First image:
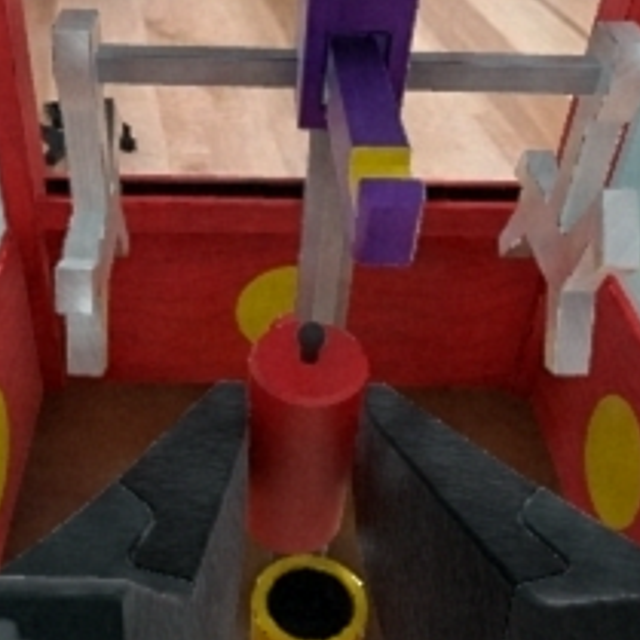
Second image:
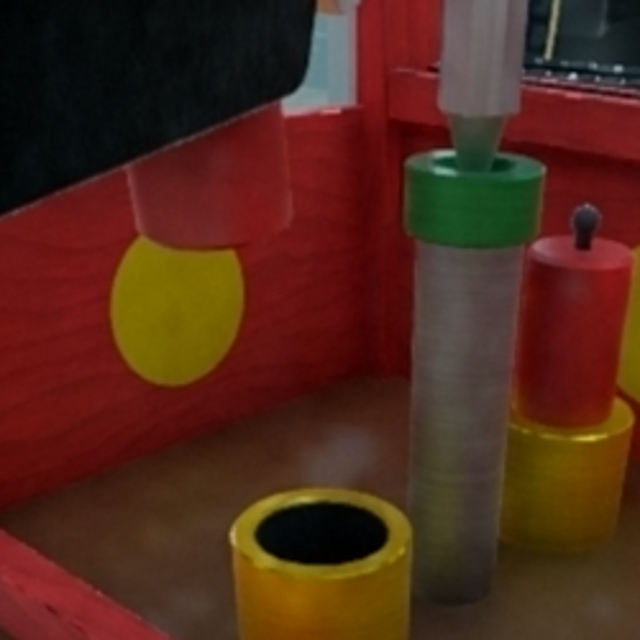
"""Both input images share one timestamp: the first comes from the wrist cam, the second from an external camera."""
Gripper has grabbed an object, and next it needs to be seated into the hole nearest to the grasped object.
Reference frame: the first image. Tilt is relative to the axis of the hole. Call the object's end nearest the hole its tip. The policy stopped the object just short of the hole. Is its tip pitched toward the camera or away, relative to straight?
Its tip is pitched away from the camera.
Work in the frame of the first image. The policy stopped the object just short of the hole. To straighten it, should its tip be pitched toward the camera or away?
Its tip should be pitched toward the camera.
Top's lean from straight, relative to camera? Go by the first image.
5° toward the camera.
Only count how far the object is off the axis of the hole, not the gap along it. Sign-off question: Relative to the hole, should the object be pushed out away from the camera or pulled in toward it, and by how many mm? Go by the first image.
Out away from the camera, 8 mm
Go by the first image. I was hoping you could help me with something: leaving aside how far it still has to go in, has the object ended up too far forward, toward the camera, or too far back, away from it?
forward
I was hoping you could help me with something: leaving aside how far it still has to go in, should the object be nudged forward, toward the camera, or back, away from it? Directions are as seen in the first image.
back
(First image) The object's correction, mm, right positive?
4 mm
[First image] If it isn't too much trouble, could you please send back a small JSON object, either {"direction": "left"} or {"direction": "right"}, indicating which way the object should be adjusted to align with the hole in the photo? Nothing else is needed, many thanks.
{"direction": "right"}
